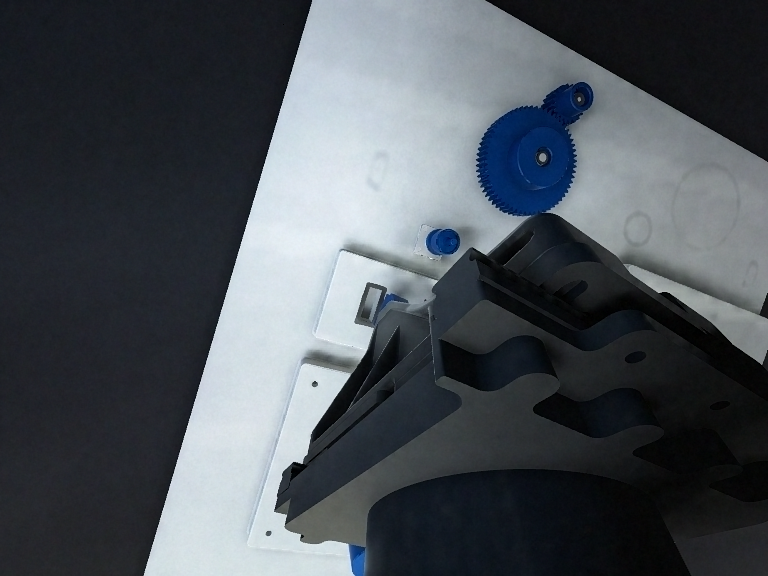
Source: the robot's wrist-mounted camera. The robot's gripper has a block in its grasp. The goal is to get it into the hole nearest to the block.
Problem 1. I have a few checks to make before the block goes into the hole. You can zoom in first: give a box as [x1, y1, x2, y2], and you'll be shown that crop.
[330, 260, 430, 360]
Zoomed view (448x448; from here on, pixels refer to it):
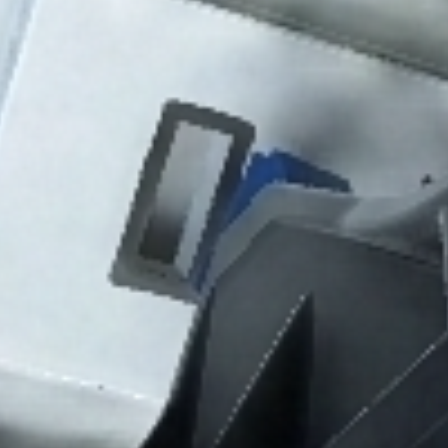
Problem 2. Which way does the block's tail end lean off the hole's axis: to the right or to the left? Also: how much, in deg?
Can't tell exactly from this view: probably between 20° left and 9° right. A closer look or another angle would help.
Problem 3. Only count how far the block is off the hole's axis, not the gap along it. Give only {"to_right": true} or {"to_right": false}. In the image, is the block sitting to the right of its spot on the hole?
{"to_right": true}
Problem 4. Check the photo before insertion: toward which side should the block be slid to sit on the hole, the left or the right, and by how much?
The left, 6.9 mm
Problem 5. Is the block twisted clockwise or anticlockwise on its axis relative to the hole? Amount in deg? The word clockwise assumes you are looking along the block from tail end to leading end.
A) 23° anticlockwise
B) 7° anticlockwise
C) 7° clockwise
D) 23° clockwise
C
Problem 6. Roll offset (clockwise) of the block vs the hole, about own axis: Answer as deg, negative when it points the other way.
7
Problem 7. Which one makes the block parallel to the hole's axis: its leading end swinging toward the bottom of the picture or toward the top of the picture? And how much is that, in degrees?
Hard to tell from this view: probably between 16° up and 13° down. A closer look or another angle would help.
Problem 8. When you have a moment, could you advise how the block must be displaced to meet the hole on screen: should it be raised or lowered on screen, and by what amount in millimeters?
Raised, 2.7 mm
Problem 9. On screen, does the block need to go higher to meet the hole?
Yes
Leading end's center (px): x=246, y=228
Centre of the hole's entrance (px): x=183, y=202
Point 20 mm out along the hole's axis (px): x=216, y=231
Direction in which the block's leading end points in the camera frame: [-0.29, -0.14, 0.95]
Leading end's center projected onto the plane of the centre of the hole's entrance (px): x=237, y=221
